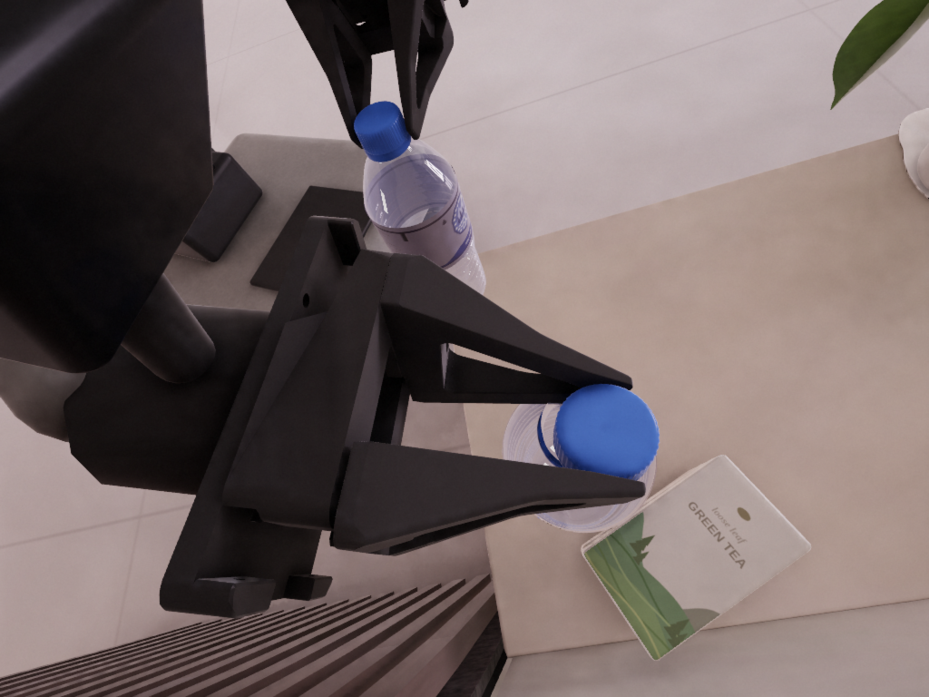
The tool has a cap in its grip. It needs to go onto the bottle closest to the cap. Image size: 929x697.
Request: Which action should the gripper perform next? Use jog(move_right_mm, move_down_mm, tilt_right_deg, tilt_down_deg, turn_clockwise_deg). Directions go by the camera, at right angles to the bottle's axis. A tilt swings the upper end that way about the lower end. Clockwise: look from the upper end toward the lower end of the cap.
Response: jog(-5.6, -7.0, -3, 5, 0)
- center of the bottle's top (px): (579, 423)
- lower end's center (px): (601, 440)
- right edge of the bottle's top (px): (619, 421)
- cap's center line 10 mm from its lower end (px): (605, 430)
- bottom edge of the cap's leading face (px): (609, 490)
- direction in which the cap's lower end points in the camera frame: [0.18, 0.49, 0.86]
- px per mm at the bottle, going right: 3.1
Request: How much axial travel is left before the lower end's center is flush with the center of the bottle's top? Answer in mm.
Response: Hard to tell when looking along the axis: about 2 to 17 mm. A look from the side would help.
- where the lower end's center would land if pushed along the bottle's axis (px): (599, 444)
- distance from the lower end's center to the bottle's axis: 9 mm
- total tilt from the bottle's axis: 6°
